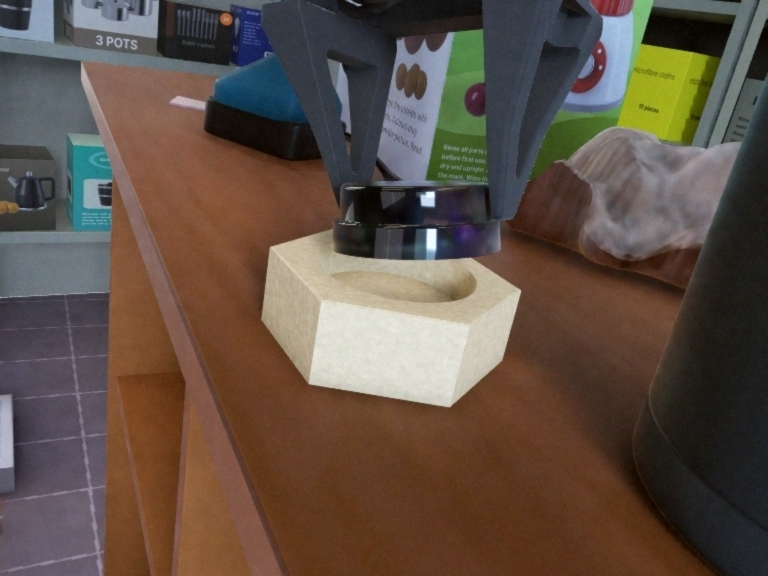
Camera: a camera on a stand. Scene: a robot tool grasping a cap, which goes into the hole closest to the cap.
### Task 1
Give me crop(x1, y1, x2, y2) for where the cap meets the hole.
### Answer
crop(230, 90, 620, 480)
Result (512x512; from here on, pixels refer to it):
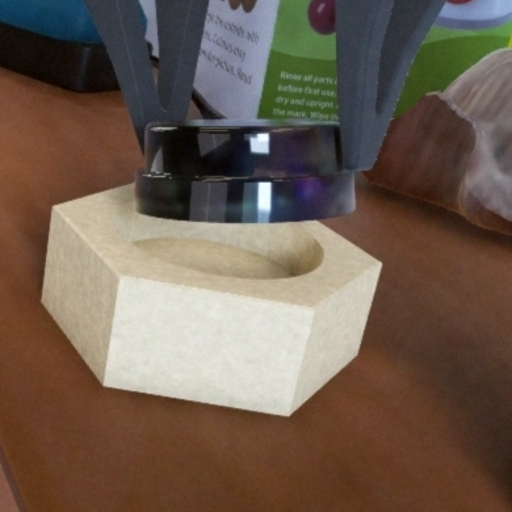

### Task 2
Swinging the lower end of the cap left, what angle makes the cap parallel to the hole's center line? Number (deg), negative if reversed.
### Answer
+11

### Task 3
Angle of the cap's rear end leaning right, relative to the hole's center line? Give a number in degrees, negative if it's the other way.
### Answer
-11

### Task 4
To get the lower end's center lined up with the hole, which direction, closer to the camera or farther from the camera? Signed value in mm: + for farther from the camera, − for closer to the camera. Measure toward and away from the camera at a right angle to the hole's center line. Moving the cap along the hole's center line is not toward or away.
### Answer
+9.2

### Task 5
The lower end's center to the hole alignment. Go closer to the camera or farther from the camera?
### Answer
farther

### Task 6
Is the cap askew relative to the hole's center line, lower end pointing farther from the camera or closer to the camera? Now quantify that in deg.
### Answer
10° closer

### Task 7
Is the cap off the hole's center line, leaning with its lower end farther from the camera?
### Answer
no

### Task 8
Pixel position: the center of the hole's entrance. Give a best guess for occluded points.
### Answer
[219, 233]

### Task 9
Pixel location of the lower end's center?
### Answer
[243, 206]

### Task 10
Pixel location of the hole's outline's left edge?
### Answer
[114, 212]

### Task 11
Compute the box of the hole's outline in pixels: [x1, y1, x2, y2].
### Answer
[112, 195, 323, 279]

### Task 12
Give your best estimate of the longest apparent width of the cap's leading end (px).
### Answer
222

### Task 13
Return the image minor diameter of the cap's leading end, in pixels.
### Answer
30

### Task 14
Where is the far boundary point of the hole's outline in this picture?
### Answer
[226, 201]

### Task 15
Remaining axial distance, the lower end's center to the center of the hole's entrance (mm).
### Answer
12.6 mm

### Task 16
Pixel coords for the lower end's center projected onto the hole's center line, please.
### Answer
[226, 193]

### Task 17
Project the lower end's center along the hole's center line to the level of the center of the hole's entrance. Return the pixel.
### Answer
[235, 247]
